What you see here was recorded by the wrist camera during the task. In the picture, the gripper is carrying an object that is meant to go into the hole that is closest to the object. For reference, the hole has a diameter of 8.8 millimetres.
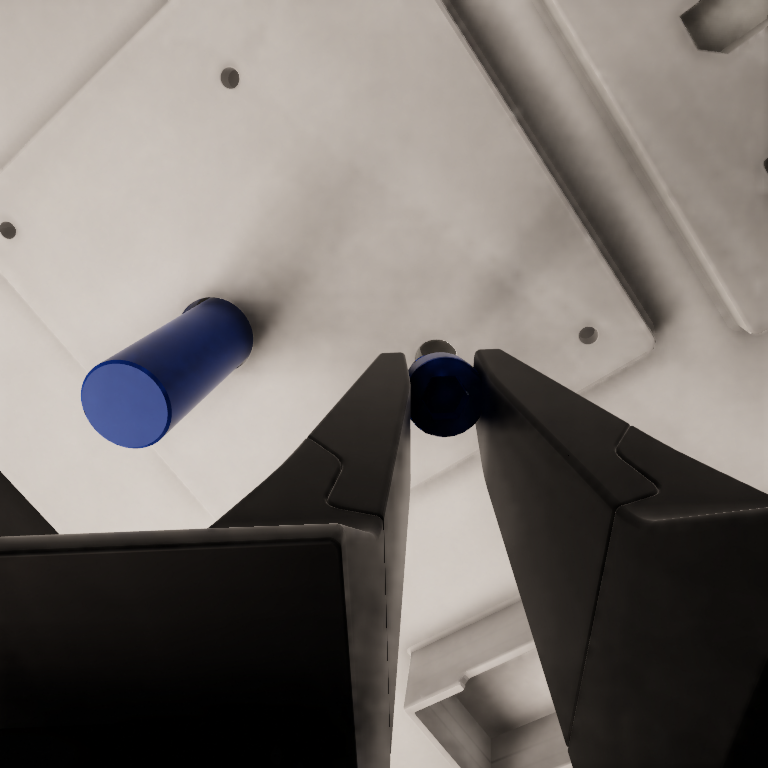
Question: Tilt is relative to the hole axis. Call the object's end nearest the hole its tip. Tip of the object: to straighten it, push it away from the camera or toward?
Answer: Toward
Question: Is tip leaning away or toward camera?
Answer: away
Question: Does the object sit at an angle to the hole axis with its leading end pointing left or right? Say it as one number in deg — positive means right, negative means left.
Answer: -7
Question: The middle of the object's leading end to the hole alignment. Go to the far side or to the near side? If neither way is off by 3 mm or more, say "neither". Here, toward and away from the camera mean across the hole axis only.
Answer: neither
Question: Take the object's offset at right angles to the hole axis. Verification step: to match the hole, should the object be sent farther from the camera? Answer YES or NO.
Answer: YES
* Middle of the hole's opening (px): (436, 359)
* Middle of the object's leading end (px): (428, 374)
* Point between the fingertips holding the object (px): (431, 381)
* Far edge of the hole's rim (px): (432, 378)
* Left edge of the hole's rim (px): (416, 355)
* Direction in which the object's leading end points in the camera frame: [-0.02, -0.14, 0.99]
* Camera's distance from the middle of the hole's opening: 14.4 cm
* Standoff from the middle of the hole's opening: 14.5 mm
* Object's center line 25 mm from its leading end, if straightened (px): (416, 427)
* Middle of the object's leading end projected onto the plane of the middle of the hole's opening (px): (434, 352)
